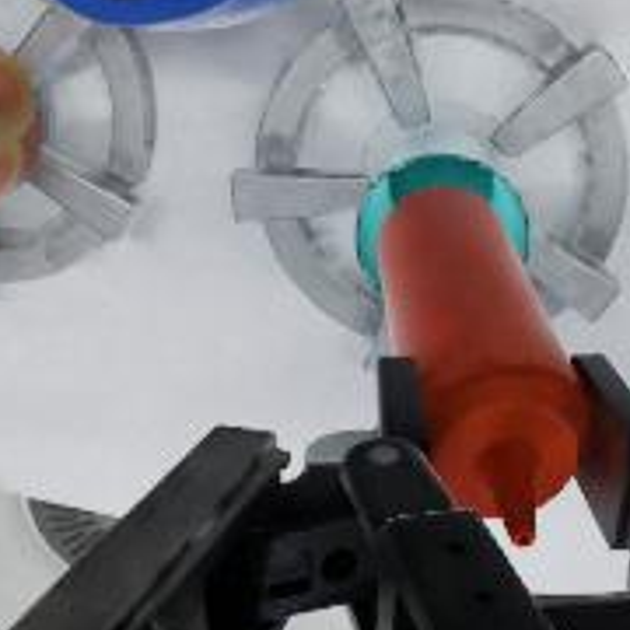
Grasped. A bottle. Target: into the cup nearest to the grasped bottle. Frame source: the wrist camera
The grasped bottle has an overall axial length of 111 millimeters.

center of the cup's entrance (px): x=442, y=240
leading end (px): x=441, y=246
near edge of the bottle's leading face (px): x=441, y=185
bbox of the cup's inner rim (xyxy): [358, 158, 526, 317]
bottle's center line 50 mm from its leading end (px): x=472, y=343
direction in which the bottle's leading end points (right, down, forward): [0.01, -0.53, 0.85]
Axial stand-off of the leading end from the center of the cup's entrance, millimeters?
Can't tell exactly at this size: probably 0 to 19 mm. A closer look would settle it.
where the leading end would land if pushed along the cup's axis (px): x=441, y=241
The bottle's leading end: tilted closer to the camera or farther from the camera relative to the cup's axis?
closer
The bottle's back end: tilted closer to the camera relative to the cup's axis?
no
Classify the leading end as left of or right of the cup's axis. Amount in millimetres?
0 mm
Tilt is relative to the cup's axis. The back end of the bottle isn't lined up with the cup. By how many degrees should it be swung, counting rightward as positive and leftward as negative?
-7°
